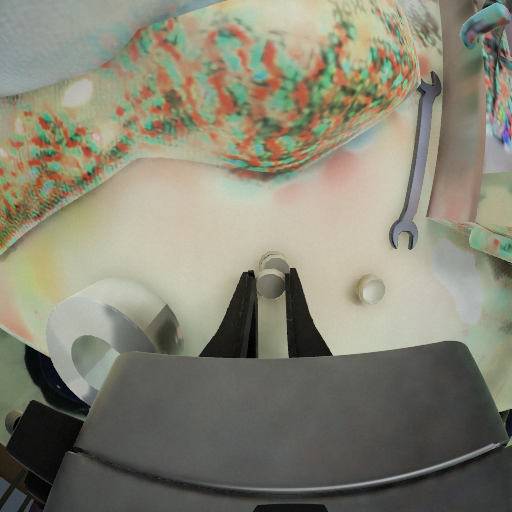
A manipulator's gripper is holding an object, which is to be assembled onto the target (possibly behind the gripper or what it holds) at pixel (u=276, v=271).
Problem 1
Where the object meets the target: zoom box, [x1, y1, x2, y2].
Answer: [220, 210, 320, 310]
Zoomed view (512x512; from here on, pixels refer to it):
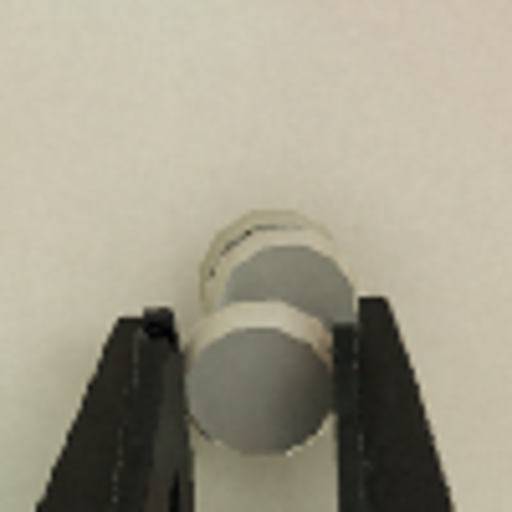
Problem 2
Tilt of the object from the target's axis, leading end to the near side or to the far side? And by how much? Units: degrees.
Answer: Unclear from this view: somewhere between 14° to the near side and 14° to the far side. A closer look or another angle would help.
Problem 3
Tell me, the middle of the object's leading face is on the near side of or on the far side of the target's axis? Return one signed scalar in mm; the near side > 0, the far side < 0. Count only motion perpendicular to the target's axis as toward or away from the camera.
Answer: -3.6
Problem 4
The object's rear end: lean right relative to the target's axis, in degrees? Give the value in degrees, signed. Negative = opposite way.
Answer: -9
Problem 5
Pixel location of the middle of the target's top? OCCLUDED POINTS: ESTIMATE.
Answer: (287, 312)
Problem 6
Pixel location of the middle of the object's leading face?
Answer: (261, 369)
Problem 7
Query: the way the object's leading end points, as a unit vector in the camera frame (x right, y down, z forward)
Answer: [0.09, -0.40, 0.91]
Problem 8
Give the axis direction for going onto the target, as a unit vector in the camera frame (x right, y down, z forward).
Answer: [-0.01, -0.19, 0.98]
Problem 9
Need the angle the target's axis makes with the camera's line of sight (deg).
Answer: 15°
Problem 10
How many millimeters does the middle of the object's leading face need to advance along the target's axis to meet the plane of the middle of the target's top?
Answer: Unclear when looking along the axis: about 0 to 14 mm. A look from the side would settle it.
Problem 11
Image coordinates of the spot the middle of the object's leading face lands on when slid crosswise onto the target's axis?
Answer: (291, 323)
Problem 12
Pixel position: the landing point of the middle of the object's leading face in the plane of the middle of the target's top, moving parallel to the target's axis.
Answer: (258, 357)
